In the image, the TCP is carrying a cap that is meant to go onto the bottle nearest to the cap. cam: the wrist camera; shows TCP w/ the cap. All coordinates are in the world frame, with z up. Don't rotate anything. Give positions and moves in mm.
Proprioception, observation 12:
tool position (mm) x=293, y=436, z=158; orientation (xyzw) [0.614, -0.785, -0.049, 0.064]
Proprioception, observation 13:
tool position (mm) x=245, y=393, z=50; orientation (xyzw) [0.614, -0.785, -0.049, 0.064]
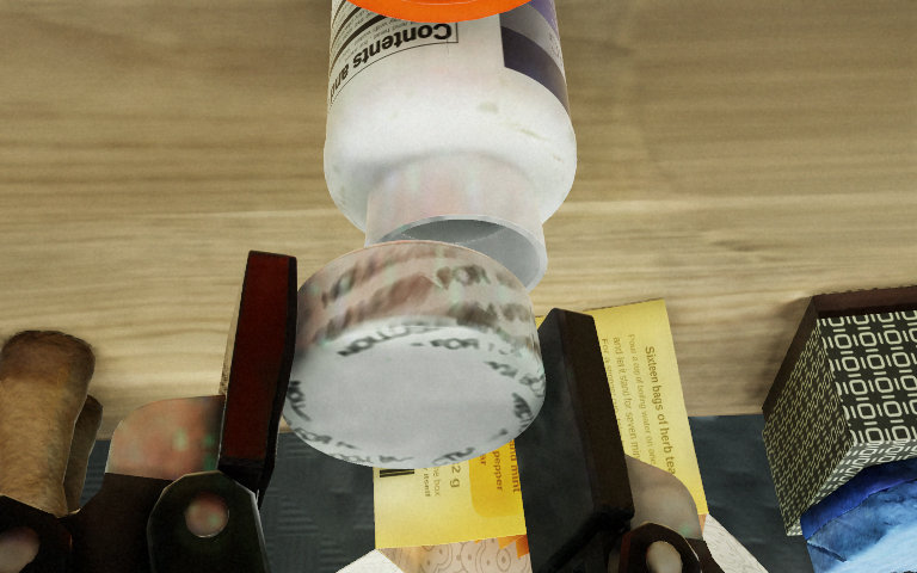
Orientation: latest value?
[0.614, -0.785, -0.049, 0.064]
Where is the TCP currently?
x=245, y=393, z=50
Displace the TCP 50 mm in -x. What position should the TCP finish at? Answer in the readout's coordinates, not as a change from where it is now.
x=195, y=393, z=50
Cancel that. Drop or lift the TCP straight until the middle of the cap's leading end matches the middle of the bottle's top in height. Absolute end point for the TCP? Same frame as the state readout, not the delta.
x=245, y=393, z=39
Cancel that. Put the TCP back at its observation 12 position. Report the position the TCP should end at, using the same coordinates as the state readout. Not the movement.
x=293, y=436, z=158
